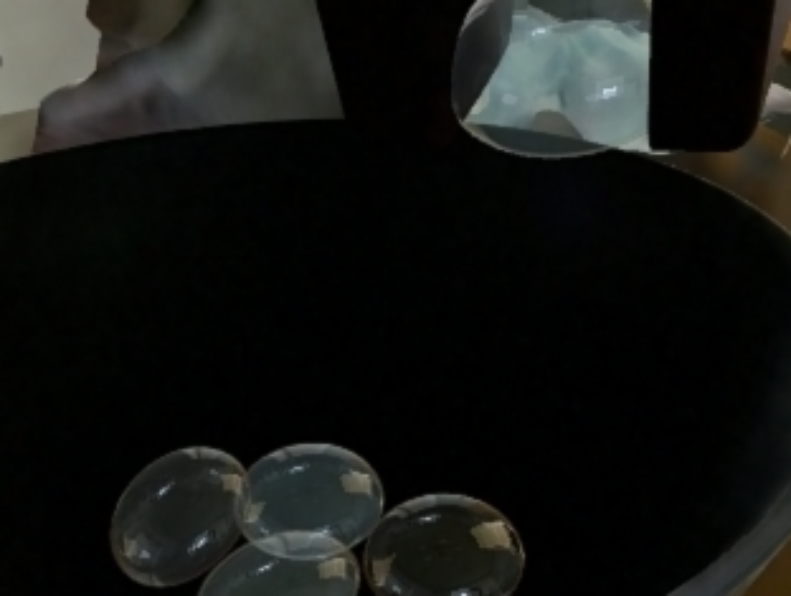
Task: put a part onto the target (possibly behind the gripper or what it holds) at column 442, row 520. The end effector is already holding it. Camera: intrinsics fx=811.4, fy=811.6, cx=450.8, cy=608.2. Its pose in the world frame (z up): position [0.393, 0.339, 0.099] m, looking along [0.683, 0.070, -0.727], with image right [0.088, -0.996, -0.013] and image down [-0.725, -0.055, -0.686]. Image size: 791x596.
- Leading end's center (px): (573, 109)
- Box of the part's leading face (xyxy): [460, 54, 693, 172]
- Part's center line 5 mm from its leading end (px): (571, 36)
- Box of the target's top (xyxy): [392, 489, 492, 554]
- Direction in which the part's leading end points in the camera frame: [0.16, 0.56, 0.82]
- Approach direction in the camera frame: [0.01, 0.69, 0.73]
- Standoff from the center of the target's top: 41.0 mm
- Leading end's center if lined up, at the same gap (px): (431, 114)
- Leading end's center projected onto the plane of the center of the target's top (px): (539, 515)

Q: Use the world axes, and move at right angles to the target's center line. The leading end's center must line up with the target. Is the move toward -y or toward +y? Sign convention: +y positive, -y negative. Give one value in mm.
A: +11.0

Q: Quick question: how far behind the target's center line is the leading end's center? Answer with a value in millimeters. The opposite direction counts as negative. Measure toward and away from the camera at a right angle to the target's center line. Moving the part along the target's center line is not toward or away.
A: +1.4

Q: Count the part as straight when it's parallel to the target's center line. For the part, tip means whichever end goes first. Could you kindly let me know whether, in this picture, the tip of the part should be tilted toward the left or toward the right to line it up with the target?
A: The tip should be tilted toward the left.

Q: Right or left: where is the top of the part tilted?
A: left

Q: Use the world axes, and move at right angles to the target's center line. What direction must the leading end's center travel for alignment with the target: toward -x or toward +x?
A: -x

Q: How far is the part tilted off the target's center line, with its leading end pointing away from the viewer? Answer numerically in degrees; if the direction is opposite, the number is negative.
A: +9

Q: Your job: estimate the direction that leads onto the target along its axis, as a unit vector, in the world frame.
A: [0.00, 0.00, -1.00]

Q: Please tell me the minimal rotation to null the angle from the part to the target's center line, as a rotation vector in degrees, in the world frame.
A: [8, 10, 0]
